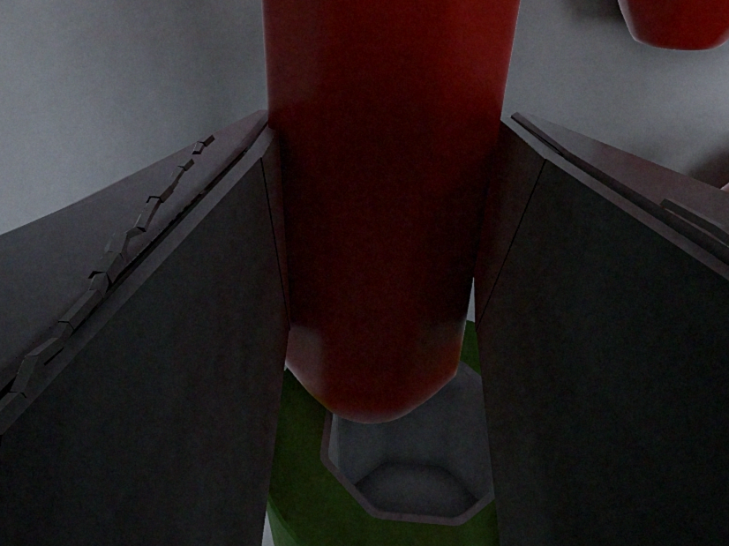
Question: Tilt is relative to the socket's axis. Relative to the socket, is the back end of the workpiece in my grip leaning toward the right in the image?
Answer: Yes
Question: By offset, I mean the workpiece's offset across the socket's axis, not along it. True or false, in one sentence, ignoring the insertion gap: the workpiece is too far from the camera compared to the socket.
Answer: True, it is too far from the camera.
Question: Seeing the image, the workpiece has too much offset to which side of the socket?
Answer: The left
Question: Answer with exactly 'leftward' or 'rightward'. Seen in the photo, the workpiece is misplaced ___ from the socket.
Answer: leftward
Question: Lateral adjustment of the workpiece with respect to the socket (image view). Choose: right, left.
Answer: Right
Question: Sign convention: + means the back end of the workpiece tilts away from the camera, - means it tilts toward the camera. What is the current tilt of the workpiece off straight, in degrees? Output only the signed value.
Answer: +6
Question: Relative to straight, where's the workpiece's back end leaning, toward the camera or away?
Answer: It's leaning away from the camera.
